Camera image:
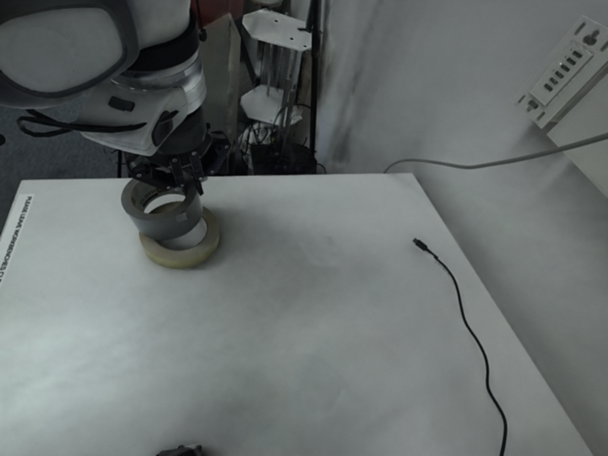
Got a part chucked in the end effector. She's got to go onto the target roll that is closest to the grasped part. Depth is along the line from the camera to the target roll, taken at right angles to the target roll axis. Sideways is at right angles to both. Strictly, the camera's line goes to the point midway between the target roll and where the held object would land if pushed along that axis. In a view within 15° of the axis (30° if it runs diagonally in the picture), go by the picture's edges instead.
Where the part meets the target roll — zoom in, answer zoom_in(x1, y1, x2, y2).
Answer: zoom_in(120, 140, 300, 320)
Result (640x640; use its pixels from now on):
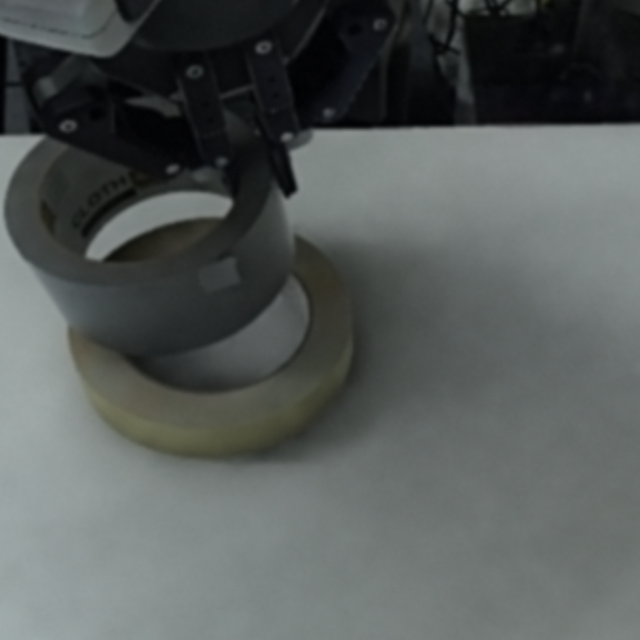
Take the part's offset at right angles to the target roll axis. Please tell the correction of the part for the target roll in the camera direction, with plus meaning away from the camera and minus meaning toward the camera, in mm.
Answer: -28.8 mm
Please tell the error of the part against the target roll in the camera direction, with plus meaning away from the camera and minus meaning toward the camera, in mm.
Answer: +28.8 mm
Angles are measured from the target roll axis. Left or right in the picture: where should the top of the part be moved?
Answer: Right
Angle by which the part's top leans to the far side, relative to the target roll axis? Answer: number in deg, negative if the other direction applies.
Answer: 0
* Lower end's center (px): (175, 258)
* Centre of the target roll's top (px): (215, 315)
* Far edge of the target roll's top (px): (196, 217)
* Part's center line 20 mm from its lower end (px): (162, 230)
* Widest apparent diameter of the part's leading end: 247 px
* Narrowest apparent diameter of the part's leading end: 177 px
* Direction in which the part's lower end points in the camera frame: [-0.08, 0.56, 0.83]
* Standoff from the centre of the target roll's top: 7.9 mm
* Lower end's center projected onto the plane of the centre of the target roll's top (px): (178, 269)
